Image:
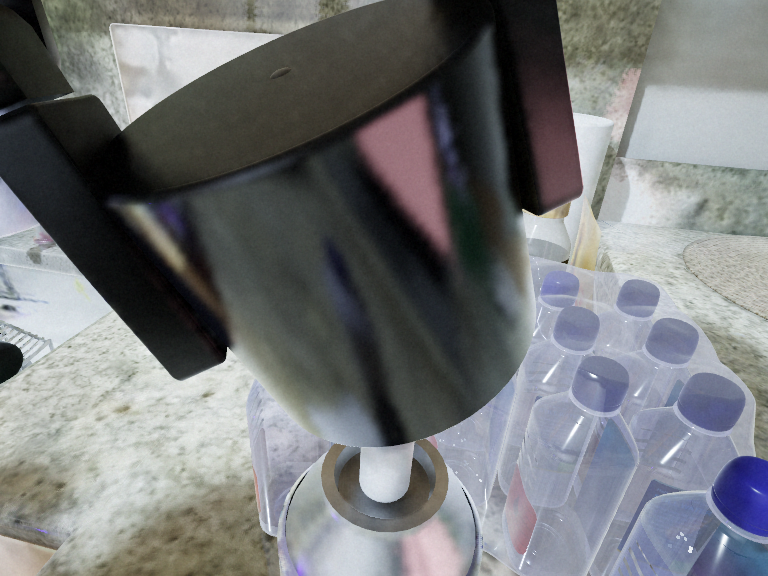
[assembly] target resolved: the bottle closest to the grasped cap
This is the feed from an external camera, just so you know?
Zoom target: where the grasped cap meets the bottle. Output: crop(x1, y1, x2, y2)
crop(180, 90, 650, 560)
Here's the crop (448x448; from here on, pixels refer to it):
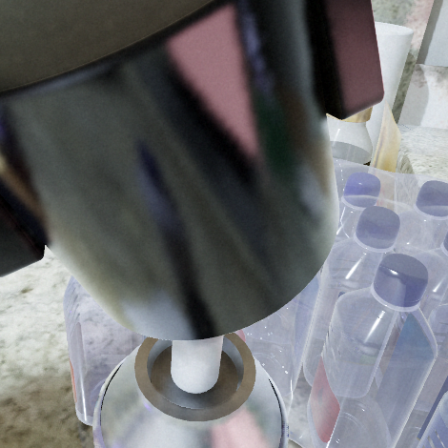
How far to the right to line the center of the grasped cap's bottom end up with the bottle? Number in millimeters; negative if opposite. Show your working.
Lower end at (204, 218), bottle at (198, 322)
Gap along the axis ≈ 28.3 mm
Pushed straight on, it lands at (196, 321)
Its miss has a component of 2.3 px to the left
Scale that way ≈ 4.31 px/mm
Offset = 2.3 / 4.31 = 0.5 mm
So: +0.5
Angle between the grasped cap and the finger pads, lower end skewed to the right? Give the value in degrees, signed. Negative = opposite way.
+1
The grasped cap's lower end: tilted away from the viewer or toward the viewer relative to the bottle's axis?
Away
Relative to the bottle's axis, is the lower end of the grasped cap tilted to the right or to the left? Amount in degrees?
Right, 20 deg
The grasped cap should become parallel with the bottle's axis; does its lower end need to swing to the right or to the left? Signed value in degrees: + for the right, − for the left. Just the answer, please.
-20
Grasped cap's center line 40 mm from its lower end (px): (117, 30)
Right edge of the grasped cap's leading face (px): (337, 196)
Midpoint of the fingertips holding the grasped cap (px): (184, 177)
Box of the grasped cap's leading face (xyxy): [87, 135, 339, 341]
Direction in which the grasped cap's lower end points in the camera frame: [0.32, 0.70, 0.64]
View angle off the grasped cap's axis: 46 deg
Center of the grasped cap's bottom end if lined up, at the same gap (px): (206, 218)
